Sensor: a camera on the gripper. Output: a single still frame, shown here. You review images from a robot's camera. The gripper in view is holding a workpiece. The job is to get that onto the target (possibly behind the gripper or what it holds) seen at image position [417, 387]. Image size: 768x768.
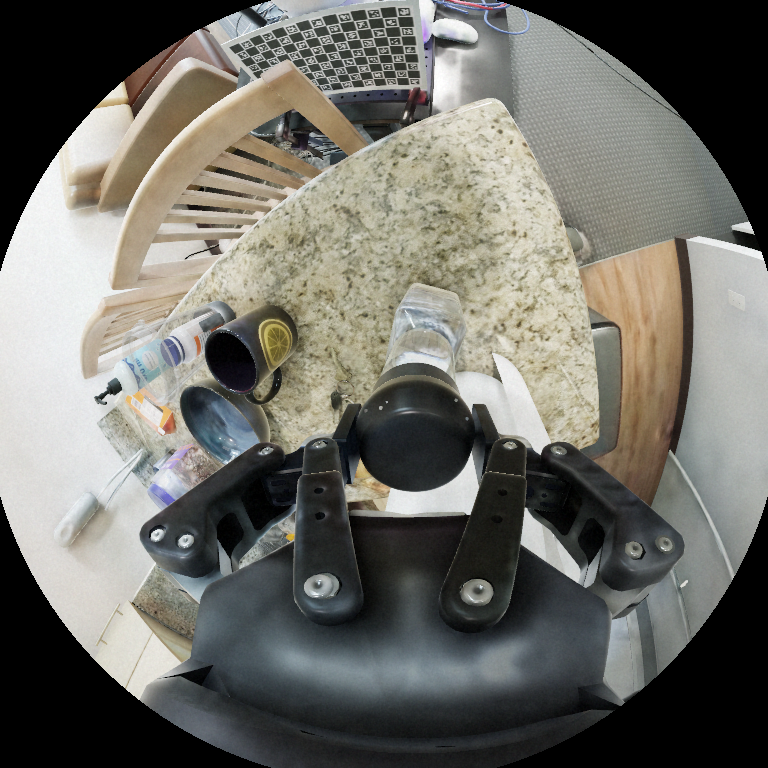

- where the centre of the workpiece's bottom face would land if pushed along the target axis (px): (418, 388)
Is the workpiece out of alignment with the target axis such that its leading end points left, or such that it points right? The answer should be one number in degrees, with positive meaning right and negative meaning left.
-5
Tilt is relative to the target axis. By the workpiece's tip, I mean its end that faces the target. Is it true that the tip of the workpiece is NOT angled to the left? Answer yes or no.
no
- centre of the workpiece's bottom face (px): (415, 404)
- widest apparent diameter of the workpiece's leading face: 90 px
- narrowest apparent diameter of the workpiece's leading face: 78 px
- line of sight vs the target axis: 31°
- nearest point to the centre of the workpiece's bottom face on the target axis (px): (414, 403)
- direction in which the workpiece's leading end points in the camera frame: [0.11, -0.44, 0.89]
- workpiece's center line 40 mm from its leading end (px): (414, 454)
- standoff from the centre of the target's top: 16 mm
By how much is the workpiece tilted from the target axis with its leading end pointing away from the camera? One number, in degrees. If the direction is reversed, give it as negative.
+5
